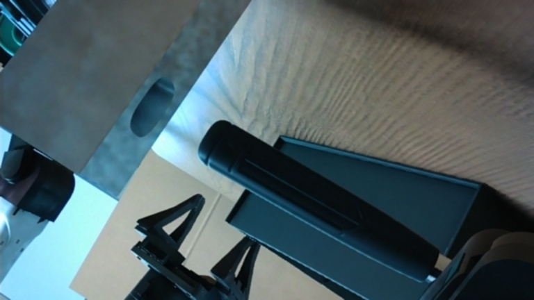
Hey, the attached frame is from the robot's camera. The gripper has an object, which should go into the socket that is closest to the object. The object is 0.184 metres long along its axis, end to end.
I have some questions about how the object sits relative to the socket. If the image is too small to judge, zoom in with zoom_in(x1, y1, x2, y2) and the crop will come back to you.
zoom_in(50, 0, 330, 280)
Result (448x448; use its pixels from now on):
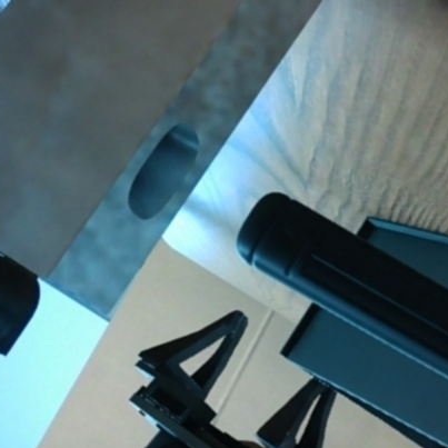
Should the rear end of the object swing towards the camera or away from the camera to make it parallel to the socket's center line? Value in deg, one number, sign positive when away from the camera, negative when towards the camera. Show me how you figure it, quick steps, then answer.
Leading end at [248, 218]
30 mm back along its center line: [375, 292]
If it were straight, that would be at [373, 289]
The difference has a component of 4.5 px away from the camera
At about 1.05 px/mm, that's 4.5 / 1.05 = 4.3 mm
Its rear end leans asin(4.3 / 30) = 8° that way, so its leading end points towards the camera
Answer: -8
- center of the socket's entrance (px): [164, 171]
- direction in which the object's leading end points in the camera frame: [-0.86, -0.49, 0.12]
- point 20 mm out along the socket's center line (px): [242, 215]
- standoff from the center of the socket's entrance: 21.5 mm
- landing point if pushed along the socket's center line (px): [165, 172]
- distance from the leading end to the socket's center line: 0.4 mm
